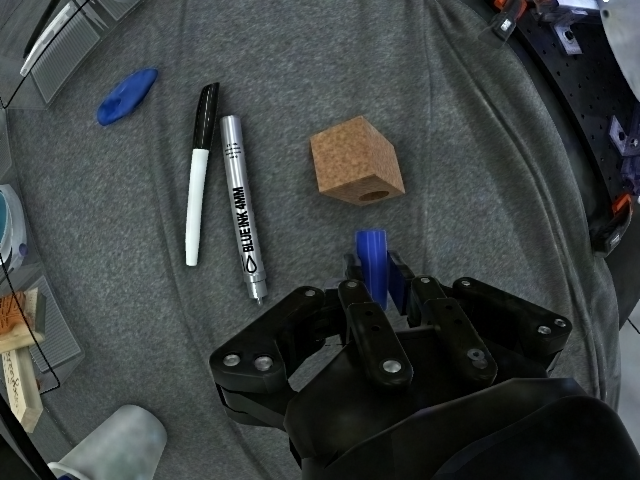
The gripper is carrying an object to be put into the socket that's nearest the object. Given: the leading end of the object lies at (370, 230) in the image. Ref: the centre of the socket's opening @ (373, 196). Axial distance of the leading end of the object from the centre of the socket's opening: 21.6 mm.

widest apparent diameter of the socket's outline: 31 px
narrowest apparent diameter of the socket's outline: 8 px
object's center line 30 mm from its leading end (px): (372, 282)
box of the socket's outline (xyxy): [358, 190, 389, 200]
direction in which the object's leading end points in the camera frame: [-0.05, -1.00, -0.02]
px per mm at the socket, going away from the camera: 0.4
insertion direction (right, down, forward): [-0.16, -0.98, 0.14]
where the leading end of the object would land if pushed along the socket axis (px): (363, 194)
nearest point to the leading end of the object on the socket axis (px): (380, 230)
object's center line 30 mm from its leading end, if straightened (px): (379, 282)
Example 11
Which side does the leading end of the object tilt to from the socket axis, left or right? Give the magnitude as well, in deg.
right, 8°
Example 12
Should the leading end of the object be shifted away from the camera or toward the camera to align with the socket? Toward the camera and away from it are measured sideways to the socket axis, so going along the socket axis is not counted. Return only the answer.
away
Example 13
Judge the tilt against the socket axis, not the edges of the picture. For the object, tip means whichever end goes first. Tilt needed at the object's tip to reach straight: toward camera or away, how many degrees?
Away, 8°
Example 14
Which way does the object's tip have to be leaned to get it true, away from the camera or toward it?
Away
